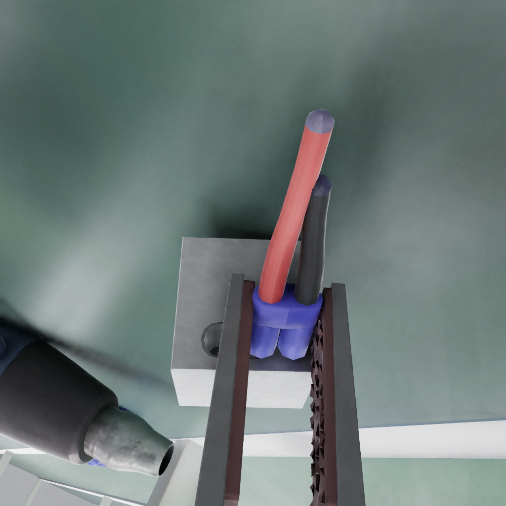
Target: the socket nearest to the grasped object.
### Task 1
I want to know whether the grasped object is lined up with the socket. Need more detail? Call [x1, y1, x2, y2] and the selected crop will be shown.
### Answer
[110, 200, 340, 430]
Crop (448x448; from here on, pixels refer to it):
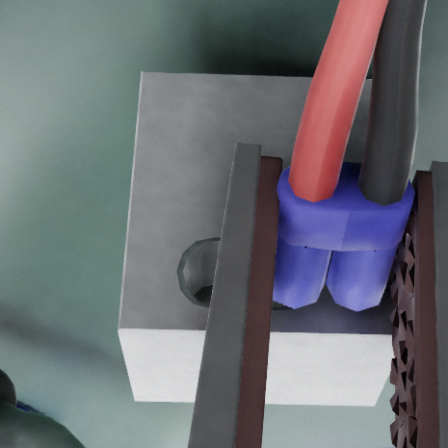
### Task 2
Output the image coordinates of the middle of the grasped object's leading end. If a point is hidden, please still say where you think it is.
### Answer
[324, 287]
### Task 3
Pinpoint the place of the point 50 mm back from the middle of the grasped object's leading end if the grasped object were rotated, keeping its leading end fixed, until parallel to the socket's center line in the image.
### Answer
[364, 115]
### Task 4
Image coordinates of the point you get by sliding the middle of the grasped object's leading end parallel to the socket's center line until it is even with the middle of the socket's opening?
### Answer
[323, 290]
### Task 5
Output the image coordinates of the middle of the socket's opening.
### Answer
[248, 273]
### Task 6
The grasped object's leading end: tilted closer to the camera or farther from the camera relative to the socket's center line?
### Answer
closer
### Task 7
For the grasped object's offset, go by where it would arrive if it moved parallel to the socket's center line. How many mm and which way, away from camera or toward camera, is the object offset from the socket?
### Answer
1 mm toward the camera.
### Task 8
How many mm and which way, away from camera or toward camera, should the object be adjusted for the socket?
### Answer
1 mm away from the camera.
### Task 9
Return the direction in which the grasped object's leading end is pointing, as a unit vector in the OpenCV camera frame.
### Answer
[-0.09, 0.68, 0.73]
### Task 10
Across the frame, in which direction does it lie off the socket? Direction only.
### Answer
right
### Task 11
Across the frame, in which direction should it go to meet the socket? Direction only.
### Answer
left
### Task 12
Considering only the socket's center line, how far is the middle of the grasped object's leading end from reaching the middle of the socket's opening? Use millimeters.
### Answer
2 mm
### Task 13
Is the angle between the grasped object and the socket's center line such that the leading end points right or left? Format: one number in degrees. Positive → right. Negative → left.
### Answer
-1
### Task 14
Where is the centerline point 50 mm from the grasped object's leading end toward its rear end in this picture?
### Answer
[378, 44]
